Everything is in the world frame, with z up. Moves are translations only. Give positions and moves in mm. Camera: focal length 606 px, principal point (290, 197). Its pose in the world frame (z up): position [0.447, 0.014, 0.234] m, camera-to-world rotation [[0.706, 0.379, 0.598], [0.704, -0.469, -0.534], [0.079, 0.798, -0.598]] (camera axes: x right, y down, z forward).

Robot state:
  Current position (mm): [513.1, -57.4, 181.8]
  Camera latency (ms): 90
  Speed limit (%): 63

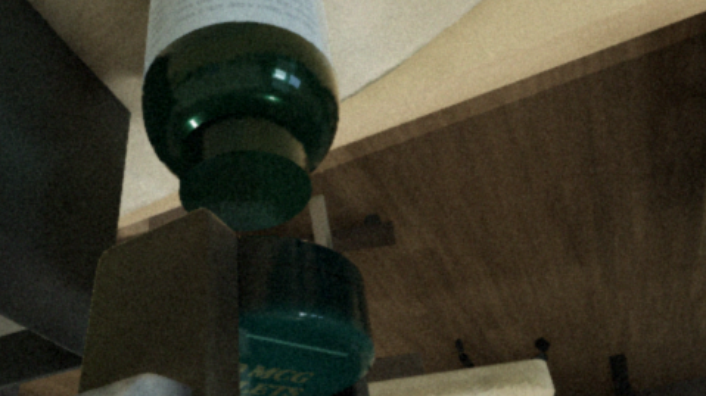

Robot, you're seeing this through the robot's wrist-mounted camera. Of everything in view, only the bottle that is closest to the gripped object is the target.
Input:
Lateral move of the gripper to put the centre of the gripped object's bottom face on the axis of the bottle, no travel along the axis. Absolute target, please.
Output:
[523.1, -68.5, 181.8]
